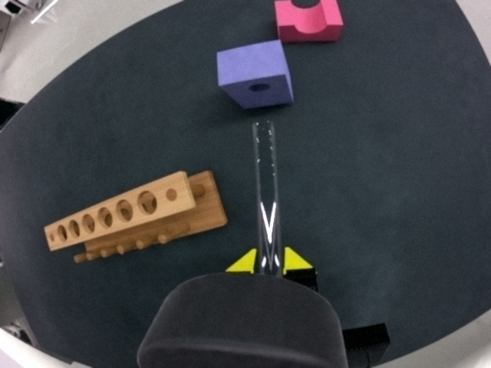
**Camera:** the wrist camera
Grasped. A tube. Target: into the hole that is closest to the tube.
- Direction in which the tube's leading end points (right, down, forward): [-0.04, -0.98, 0.21]
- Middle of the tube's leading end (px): (263, 124)
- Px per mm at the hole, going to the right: 1.1
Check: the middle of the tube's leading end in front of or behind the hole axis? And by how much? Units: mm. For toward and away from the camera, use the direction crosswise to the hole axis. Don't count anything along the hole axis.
Unclear from this view: probably between 3.0 mm in front and 8.0 mm behind. A closer look or another angle would help.
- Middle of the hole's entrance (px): (259, 87)
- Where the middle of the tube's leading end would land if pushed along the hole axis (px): (259, 88)
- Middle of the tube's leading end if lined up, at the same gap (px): (262, 124)
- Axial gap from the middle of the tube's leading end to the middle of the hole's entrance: 36.4 mm
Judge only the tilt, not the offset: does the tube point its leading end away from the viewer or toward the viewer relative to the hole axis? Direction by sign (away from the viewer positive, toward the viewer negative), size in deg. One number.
+13
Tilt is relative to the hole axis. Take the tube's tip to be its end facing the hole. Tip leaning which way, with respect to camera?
Away from the camera.
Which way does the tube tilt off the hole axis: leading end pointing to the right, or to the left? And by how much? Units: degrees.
Right, 1°
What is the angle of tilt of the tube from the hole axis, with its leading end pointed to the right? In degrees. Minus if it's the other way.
+1
